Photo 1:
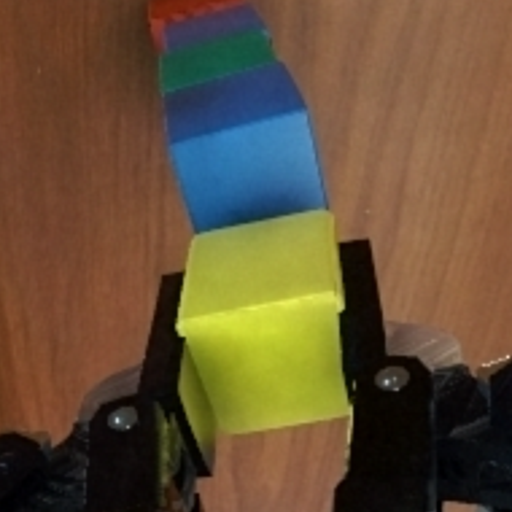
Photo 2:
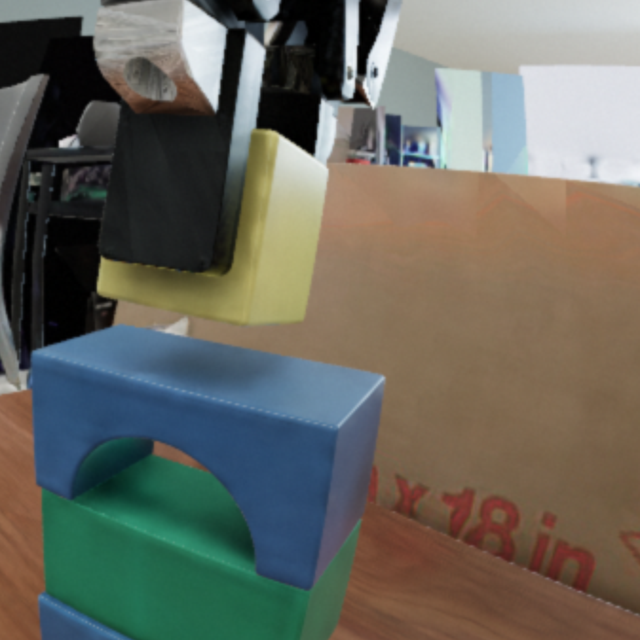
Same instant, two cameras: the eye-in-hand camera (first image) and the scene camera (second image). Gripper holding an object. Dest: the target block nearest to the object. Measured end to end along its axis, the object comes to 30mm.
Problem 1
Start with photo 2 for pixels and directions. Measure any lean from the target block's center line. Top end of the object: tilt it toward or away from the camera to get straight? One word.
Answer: toward
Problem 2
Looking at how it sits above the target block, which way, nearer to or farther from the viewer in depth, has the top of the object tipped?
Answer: Away from the viewer
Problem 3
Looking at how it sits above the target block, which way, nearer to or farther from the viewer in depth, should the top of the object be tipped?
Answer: Toward the viewer
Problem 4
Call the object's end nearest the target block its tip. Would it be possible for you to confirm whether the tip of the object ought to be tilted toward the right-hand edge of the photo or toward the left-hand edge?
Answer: It ought to be tilted toward the right-hand edge.
